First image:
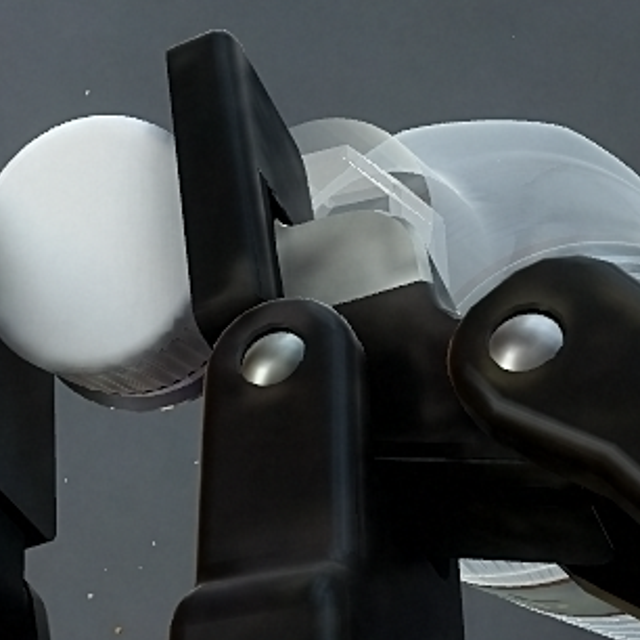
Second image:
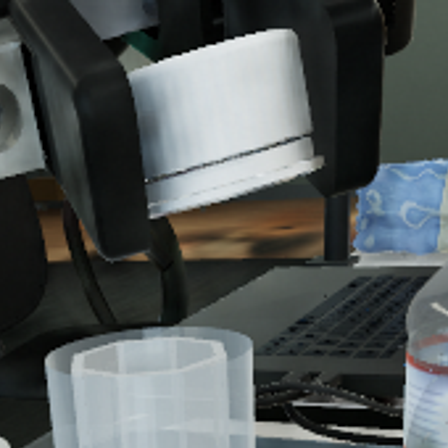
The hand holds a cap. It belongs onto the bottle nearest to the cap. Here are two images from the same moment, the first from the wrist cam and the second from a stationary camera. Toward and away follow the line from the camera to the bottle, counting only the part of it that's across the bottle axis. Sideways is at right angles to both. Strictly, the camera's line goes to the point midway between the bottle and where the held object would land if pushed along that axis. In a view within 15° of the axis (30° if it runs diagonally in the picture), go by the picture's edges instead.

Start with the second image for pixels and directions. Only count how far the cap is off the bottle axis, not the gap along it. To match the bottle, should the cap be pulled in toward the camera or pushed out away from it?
Pulled in
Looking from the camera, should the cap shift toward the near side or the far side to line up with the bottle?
Near side
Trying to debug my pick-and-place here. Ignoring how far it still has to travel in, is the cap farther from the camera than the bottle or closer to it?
Farther
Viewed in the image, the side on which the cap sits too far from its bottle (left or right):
Right
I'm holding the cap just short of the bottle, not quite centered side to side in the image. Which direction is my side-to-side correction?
Leftward.
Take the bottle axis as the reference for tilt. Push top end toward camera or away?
toward
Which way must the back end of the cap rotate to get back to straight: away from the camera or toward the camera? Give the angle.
Toward the camera, 4°
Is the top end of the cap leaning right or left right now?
Left
